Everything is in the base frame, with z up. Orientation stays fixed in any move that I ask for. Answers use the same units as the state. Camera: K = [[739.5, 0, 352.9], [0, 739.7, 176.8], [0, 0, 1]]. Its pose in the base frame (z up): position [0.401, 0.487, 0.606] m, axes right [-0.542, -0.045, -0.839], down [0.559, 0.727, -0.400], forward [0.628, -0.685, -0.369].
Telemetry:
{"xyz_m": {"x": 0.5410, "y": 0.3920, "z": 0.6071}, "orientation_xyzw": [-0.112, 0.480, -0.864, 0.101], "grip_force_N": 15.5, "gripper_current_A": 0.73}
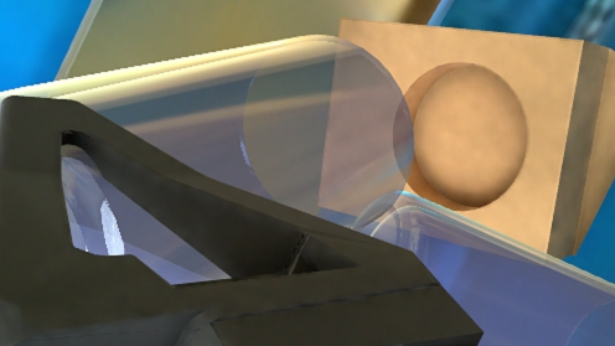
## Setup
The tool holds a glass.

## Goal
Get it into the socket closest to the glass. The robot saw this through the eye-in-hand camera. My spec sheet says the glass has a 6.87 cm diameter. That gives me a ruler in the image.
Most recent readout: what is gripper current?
0.73 A
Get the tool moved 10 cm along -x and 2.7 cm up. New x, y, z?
{"x": 0.4410, "y": 0.3920, "z": 0.6341}
